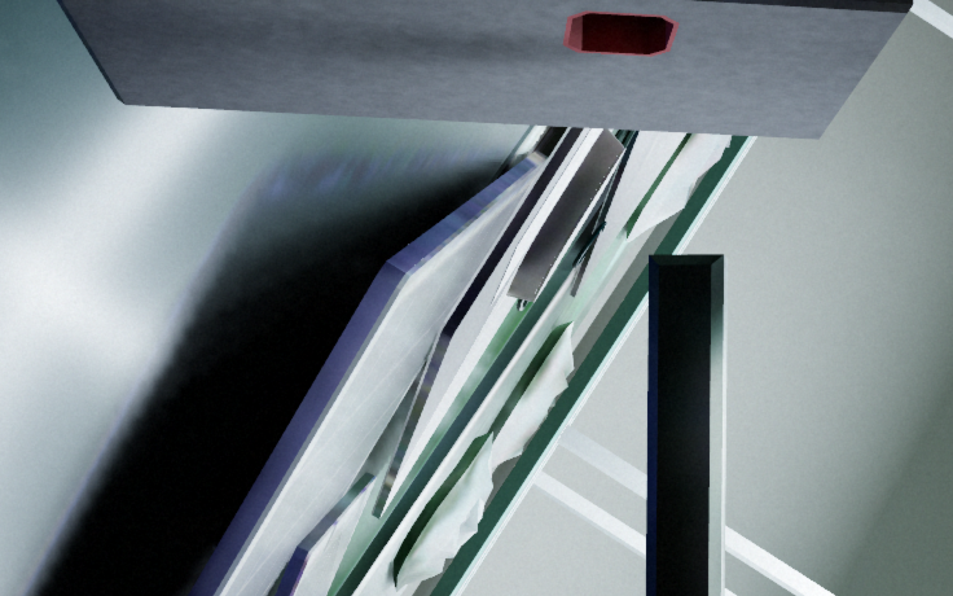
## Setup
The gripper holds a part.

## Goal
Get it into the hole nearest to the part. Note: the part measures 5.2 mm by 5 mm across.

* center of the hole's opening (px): (620, 34)
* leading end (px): (688, 256)
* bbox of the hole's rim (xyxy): [568, 13, 673, 54]
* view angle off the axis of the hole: 68°
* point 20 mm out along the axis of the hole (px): (615, 318)
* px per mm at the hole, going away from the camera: 5.7
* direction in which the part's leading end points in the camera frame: [0.01, -1.00, 0.00]
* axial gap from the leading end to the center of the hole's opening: 14.7 mm
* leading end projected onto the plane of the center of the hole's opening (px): (690, 57)
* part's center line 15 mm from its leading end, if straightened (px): (687, 469)
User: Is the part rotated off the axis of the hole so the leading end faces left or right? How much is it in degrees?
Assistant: 0°
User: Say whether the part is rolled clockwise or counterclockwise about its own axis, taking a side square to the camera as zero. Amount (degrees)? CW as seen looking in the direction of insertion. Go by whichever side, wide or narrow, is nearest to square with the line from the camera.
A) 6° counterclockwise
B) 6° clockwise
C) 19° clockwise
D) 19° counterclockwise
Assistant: A
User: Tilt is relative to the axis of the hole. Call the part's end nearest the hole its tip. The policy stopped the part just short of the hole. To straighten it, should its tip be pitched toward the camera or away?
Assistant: Its tip should be pitched away from the camera.
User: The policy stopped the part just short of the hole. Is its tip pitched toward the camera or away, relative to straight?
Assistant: Its tip is pitched toward the camera.
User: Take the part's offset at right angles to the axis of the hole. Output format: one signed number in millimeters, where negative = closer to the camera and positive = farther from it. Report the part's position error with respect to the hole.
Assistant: 4.0
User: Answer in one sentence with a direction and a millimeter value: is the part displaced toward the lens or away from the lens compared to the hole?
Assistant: It is displaced 4.0 mm away from the lens.
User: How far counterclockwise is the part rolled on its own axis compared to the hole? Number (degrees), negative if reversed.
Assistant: +14
